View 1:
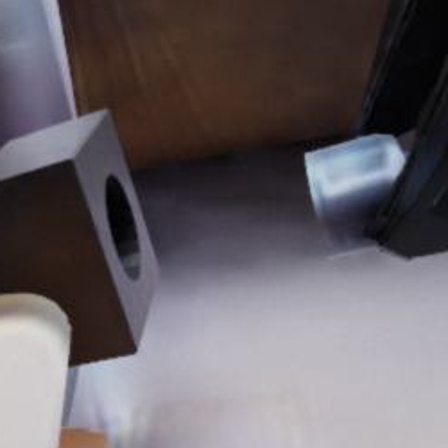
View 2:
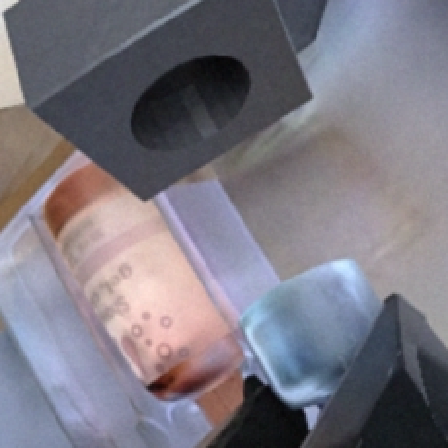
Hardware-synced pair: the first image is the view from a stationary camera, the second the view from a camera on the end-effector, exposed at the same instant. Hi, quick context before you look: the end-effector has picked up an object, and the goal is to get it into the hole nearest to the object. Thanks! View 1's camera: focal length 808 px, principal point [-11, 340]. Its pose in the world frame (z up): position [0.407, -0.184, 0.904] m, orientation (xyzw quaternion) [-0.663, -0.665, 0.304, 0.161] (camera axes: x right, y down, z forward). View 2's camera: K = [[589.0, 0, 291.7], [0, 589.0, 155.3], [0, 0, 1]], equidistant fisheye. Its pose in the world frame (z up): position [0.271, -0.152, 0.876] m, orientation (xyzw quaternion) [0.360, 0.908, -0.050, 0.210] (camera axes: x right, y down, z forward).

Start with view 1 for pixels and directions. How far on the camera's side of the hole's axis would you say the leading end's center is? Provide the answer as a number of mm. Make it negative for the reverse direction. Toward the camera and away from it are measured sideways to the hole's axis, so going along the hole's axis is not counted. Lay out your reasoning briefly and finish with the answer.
View 1: leading end at [315, 206], hole at [123, 227]
View 2: leading end at [298, 295], hole at [191, 106]
Let g be the gap along the axis, d the offset away from view 1's camera, and s the offset downward in view 1
s ≈ 4.6 mm
In view 1 it looks 29.9 mm out along the axis: 0.97 g + 0.23 d = 29.9
In view 2 it looks 0.2 mm across the axis (right is positive): 0.98 d - 0.22 s = 0.2
Solving: g = 30.5 mm, d = 1.2 mm
=> -1.2
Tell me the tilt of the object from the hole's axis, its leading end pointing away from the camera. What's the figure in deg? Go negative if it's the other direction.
1
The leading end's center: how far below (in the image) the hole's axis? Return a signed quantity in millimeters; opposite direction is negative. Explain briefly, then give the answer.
Leading end at [315, 206], hole at [123, 227]
Gap along the axis ≈ 30.5 mm
Pushed straight in, it lands at [131, 253]
Its miss has a component of 26.4 px down in the image
Scale that way ≈ 5.77 px/mm
Offset = 26.4 / 5.77 = 4.6 mm
=> 4.6
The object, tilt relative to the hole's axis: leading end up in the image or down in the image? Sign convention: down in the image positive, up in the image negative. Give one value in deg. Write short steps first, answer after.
Leading end at [315, 206]
10 mm back along its center line: [384, 188]
If it were straight, that would be at [384, 189]
The difference has a component of 0.5 px up in the image
At about 6.51 px/mm, that's 0.5 / 6.51 = 0.1 mm
Its tail end leans asin(0.1 / 10) = 1° that way, so its leading end points down in the image
=> 1
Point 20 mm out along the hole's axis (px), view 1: [241, 196]
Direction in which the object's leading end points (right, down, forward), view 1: [-0.88, 0.20, 0.43]
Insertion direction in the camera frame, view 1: [-0.89, 0.20, 0.41]
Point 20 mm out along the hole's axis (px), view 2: [252, 218]
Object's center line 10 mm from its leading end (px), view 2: [335, 363]
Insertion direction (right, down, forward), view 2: [-0.47, -0.75, 0.46]
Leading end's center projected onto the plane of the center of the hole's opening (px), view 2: [201, 122]
